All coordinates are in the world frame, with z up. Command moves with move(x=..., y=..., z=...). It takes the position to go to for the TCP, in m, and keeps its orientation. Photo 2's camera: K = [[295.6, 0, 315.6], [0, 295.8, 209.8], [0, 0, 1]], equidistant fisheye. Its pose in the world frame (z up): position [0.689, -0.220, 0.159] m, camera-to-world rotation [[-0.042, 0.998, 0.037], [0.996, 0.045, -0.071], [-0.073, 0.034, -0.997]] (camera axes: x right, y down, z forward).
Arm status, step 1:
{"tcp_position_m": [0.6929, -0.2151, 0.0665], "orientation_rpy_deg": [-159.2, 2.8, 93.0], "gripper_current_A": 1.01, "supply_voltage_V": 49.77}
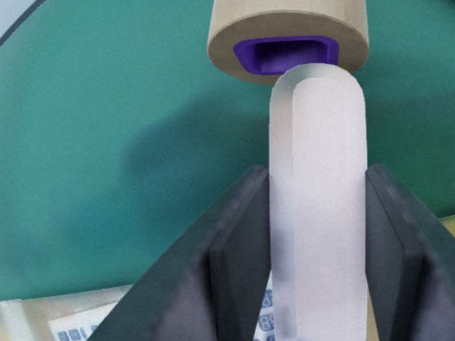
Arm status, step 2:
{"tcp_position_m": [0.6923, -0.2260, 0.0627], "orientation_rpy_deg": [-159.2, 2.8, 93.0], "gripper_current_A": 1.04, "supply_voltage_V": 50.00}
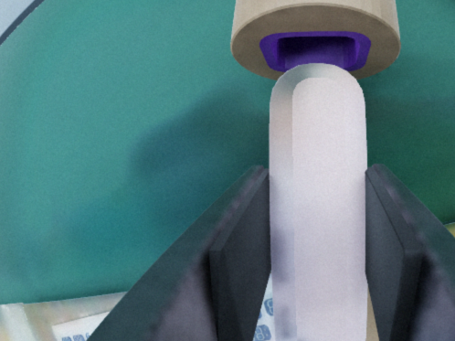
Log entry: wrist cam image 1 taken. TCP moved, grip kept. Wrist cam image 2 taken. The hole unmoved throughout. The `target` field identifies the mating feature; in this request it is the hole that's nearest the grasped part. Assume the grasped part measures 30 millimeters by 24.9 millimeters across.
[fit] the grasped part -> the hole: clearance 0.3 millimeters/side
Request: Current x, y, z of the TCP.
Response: [0.6923, -0.2260, 0.0627]
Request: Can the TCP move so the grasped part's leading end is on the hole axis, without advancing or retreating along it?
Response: move(x=0.6923, y=-0.2263, z=0.0600)
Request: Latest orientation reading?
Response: [-159.2, 2.8, 93.0]
